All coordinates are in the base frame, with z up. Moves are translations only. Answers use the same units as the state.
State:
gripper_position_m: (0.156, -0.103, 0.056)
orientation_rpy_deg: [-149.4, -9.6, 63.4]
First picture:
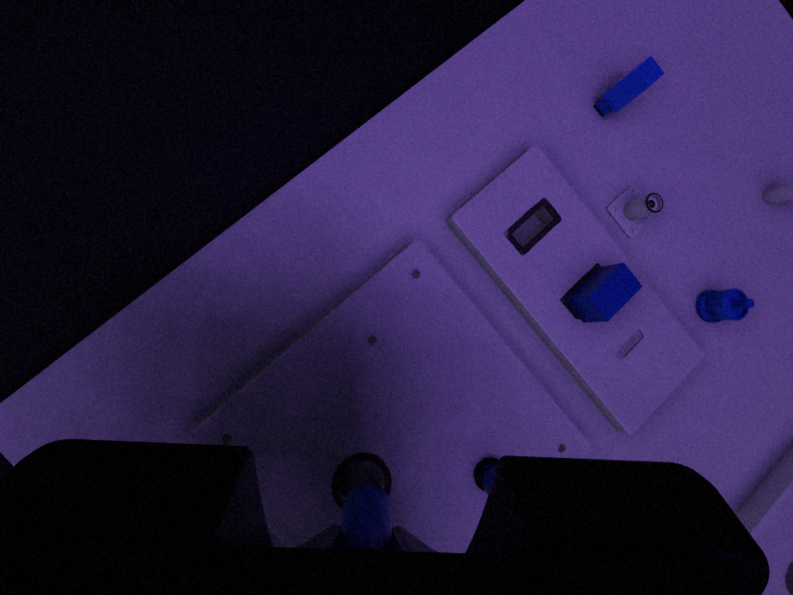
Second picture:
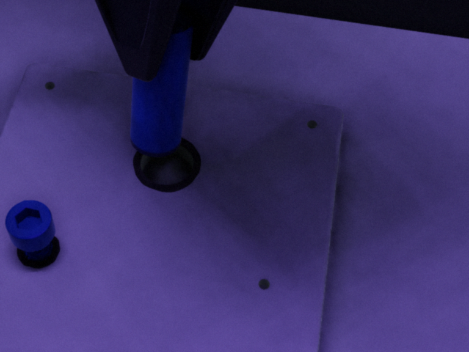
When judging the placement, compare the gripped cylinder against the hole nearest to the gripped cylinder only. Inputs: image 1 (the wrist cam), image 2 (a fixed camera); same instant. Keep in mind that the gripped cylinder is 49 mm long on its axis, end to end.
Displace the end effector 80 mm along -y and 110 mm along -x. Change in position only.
(-0.110, -0.080, 0.000)
